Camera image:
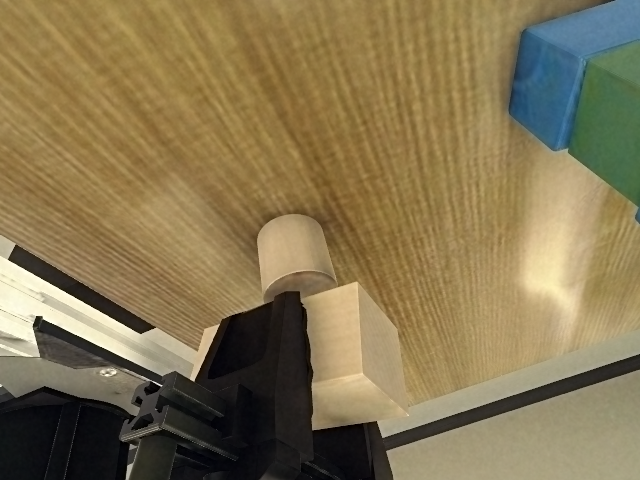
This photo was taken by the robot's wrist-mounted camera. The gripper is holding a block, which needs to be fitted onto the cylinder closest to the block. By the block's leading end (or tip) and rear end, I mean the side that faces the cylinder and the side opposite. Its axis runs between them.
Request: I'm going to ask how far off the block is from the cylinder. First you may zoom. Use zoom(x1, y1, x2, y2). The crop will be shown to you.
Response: zoom(160, 160, 440, 440)
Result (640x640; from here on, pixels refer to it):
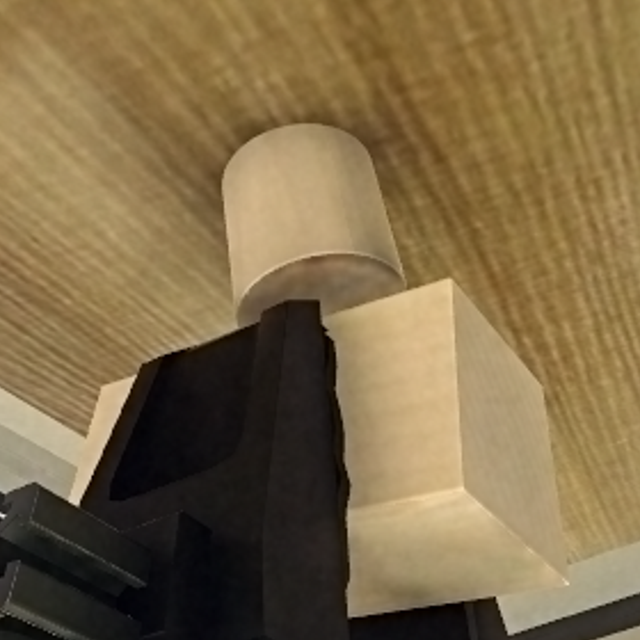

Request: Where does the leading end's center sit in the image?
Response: x=316, y=384

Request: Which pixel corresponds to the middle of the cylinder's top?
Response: x=323, y=309

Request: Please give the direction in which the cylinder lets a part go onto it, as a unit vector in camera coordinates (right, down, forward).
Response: [-0.19, -0.71, 0.68]

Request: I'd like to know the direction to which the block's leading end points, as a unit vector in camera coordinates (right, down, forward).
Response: [0.05, -0.71, 0.71]

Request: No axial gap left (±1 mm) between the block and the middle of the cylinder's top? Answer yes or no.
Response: No

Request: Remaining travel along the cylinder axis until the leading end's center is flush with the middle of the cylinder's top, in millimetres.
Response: 14.0 mm

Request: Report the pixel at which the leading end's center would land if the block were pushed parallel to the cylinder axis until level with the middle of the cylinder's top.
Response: x=304, y=310

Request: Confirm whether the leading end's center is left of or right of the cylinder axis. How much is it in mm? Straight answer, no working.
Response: Left, 3.2 mm

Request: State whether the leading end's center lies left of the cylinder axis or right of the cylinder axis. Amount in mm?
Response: Left, 3.2 mm

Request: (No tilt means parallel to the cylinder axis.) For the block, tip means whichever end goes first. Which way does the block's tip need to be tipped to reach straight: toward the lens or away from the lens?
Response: Toward the lens, by 2°.

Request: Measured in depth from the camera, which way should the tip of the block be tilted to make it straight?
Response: Toward the camera

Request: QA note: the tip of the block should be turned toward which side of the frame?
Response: Left

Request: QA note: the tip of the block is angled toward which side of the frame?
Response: Right

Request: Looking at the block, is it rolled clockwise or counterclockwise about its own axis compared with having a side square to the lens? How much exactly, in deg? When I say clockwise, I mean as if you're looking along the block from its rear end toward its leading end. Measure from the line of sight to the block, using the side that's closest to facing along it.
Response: Counterclockwise, 36°
